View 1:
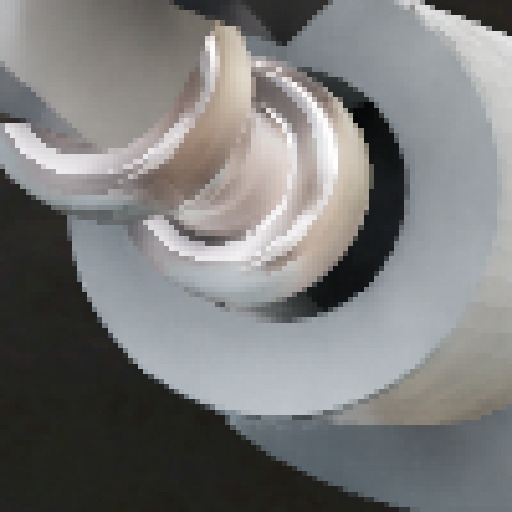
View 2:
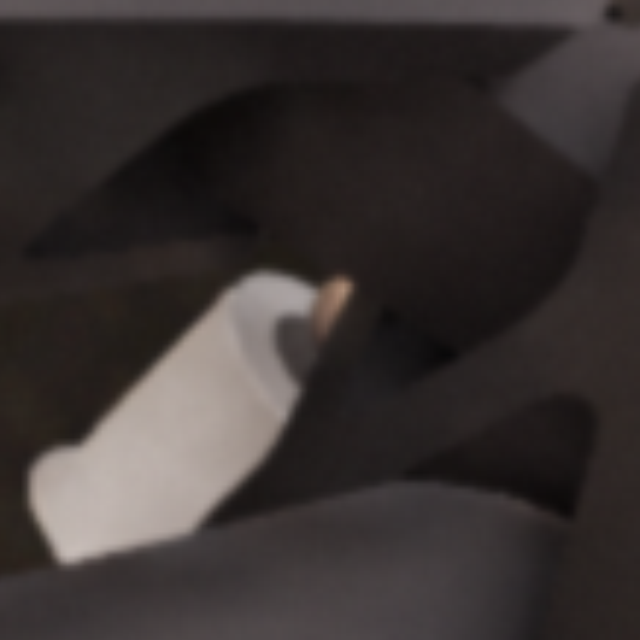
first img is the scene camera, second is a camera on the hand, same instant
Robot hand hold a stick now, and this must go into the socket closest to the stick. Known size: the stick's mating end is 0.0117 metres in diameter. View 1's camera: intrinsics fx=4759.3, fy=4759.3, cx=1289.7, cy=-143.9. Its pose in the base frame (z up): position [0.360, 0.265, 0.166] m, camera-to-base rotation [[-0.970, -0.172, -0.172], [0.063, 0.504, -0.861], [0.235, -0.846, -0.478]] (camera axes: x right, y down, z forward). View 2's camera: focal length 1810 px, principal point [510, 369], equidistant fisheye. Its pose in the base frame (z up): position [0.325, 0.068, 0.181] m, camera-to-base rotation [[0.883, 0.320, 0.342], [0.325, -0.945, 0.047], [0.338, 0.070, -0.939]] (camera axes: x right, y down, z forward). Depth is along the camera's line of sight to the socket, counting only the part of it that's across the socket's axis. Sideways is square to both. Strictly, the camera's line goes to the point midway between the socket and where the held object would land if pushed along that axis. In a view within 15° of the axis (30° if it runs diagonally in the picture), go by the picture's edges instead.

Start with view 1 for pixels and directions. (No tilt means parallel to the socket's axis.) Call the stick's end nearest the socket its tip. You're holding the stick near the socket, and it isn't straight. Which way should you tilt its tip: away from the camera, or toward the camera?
away
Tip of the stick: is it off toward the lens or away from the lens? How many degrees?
Toward the lens, 6°
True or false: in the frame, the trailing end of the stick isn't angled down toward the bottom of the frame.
True
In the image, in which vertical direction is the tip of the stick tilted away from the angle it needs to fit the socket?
Down
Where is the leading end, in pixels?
[263, 194]
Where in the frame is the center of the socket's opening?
[283, 194]
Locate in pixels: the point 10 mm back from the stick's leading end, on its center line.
[188, 143]
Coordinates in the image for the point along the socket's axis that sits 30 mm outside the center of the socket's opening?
[78, 154]
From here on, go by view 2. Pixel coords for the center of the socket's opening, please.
[329, 369]
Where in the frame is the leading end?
[348, 352]
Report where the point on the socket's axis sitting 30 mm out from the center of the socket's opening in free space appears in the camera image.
[570, 138]
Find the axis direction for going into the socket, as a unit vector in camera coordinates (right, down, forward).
[-0.68, 0.61, 0.40]
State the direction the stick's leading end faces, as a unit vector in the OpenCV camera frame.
[-0.75, 0.46, 0.48]
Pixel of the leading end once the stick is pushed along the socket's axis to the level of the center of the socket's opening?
[331, 369]
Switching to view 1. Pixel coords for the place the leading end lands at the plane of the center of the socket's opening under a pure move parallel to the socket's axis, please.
[277, 197]
